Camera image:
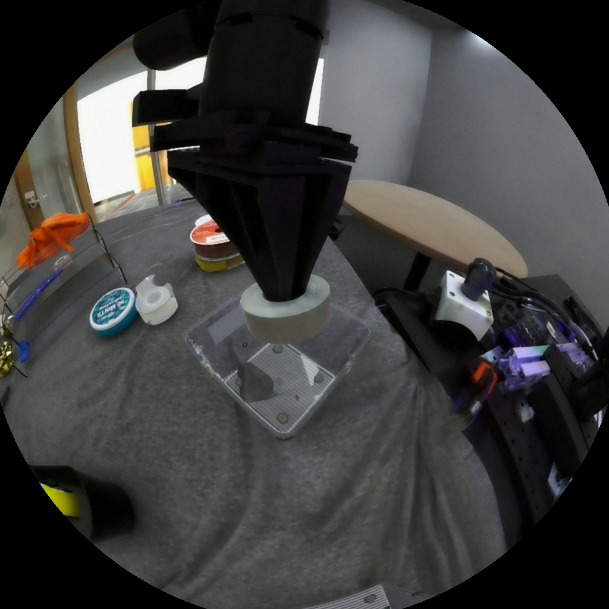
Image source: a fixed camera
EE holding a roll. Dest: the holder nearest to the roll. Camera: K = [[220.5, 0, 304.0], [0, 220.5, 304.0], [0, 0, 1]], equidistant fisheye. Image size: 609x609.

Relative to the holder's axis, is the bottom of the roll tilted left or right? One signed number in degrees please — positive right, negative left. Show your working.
Bottom at (288, 316)
10 mm back along its center line: (286, 303)
If it were straight, that would be at (289, 305)
The difference has a component of 2.7 px left
At about 1.65 px/mm, that's 2.7 / 1.65 = 1.6 mm
Its rear end leans asin(1.6 / 10) = 9° that way, so its bottom points right
Answer: 9
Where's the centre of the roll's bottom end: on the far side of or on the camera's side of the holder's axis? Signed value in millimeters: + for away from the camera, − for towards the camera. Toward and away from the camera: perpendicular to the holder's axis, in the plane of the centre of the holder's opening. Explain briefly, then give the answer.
Bottom at (288, 316), holder at (277, 333)
Gap along the axis ≈ 10.8 mm
Pushed straight in, it lands at (288, 327)
Its miss has a component of 6.3 px away from the camera
Scale that way ≈ 1.18 px/mm
Offset = 6.3 / 1.18 = 5.3 mm
Answer: 5.3
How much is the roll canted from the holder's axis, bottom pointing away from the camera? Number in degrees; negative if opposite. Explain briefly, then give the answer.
Bottom at (288, 316)
10 mm back along its center line: (286, 303)
If it were straight, that would be at (289, 305)
The difference has a component of 2.8 px away from the camera
At about 1.16 px/mm, that's 2.8 / 1.16 = 2.4 mm
Its rear end leans asin(2.4 / 10) = 14° that way, so its bottom points towards the camera
Answer: -14
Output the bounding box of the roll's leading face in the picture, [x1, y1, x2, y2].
[247, 295, 331, 344]
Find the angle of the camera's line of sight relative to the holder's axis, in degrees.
38°
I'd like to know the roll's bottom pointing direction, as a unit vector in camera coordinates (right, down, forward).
[0.11, 0.85, 0.52]
